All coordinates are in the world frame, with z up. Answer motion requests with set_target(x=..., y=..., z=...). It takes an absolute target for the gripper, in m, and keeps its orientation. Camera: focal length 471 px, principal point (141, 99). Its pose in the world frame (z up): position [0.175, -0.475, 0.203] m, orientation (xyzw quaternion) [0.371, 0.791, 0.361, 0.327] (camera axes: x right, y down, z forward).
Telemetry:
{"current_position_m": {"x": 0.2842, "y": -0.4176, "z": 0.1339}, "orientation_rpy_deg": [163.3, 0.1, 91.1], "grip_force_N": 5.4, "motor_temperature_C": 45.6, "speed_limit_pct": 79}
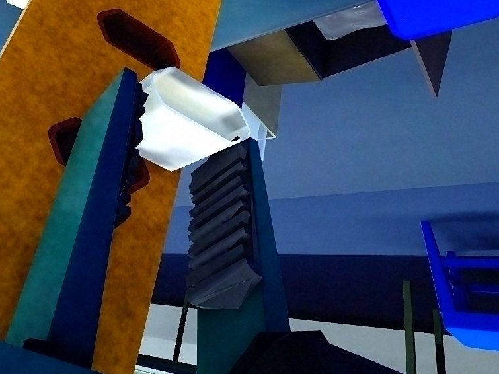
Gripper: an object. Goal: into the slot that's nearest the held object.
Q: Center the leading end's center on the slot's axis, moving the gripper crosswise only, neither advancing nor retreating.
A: set_target(x=0.2842, y=-0.4198, z=0.1327)

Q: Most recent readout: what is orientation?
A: [163.3, 0.1, 91.1]

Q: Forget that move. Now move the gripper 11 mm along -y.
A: set_target(x=0.2842, y=-0.4286, z=0.1339)
